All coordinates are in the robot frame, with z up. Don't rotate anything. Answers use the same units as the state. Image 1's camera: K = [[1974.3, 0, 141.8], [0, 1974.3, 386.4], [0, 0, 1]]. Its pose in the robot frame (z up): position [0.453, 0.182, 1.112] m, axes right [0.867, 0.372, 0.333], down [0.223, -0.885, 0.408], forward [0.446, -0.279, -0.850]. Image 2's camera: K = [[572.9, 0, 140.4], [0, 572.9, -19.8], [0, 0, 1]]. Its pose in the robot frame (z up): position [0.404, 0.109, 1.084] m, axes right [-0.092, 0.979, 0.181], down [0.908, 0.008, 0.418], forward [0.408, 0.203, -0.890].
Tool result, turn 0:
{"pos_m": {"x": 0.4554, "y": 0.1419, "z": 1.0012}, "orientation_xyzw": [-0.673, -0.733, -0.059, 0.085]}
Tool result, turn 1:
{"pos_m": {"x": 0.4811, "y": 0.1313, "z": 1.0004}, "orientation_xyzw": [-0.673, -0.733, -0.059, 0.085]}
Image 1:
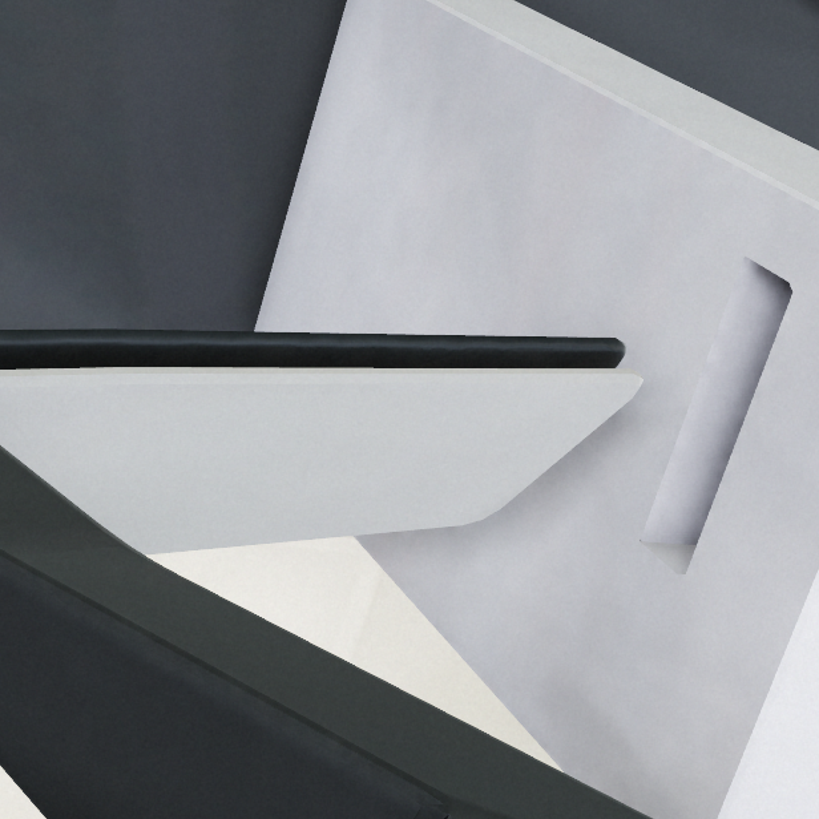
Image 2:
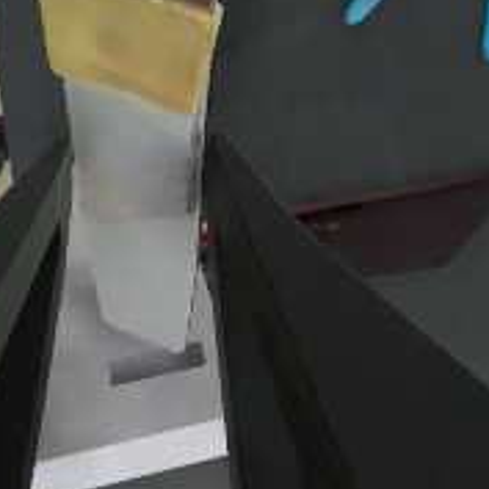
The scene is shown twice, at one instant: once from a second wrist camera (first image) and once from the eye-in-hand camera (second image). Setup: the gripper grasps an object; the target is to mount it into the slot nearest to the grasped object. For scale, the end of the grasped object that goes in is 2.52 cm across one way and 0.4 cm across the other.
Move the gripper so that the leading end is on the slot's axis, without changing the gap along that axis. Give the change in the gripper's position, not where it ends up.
{"x": -0.0005, "y": 0.0035, "z": 0.0005}
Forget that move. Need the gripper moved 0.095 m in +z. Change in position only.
{"x": 0.0000, "y": 0.0000, "z": 0.0950}
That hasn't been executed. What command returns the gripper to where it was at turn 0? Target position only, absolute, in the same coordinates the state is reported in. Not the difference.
{"x": 0.4554, "y": 0.1419, "z": 1.0012}
